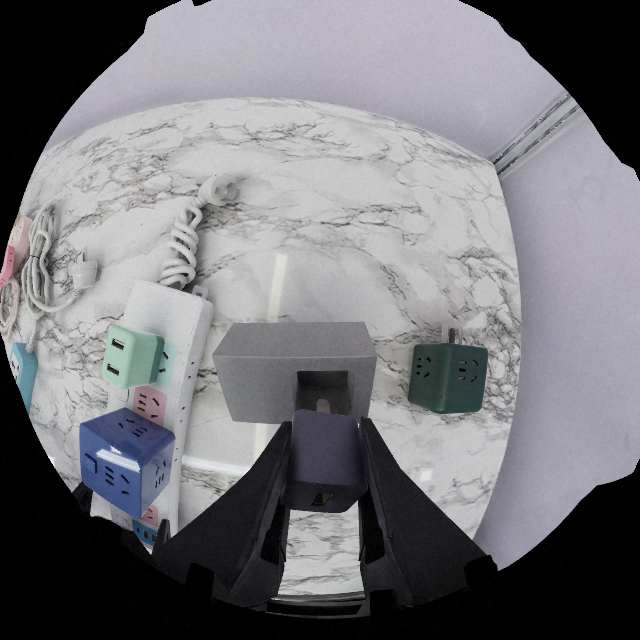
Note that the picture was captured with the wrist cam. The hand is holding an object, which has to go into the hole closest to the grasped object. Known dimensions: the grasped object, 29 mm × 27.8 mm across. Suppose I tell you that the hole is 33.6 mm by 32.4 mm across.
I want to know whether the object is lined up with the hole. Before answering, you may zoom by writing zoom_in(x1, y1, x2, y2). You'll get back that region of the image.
zoom_in(160, 330, 390, 560)
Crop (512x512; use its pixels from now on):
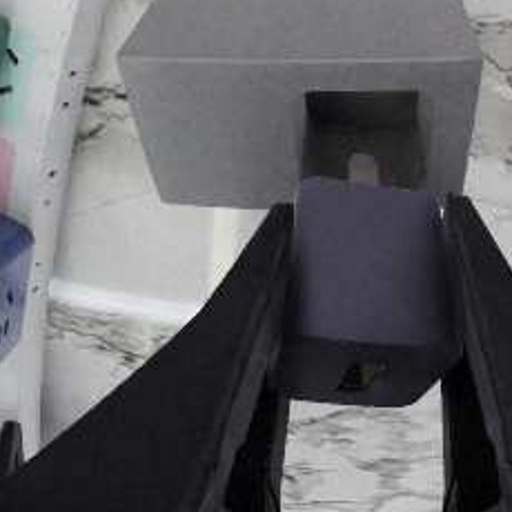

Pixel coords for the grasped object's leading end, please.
[355, 175]

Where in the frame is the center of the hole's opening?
[363, 146]

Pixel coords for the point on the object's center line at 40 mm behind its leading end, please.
[357, 333]

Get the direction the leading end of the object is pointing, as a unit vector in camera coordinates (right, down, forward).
[-0.01, -0.42, 0.91]

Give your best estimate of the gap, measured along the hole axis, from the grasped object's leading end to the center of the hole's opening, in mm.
8.9 mm

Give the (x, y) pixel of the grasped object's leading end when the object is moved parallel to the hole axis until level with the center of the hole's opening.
[355, 148]

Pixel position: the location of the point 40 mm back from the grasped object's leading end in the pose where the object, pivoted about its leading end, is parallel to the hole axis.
[356, 334]

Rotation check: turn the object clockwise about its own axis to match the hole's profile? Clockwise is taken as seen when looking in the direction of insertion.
no

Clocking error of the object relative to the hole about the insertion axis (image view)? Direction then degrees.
CW 15 deg

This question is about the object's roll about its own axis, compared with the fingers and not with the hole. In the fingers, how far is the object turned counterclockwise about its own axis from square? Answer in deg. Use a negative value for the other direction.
-14

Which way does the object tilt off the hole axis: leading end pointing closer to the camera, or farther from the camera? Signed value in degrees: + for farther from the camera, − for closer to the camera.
0
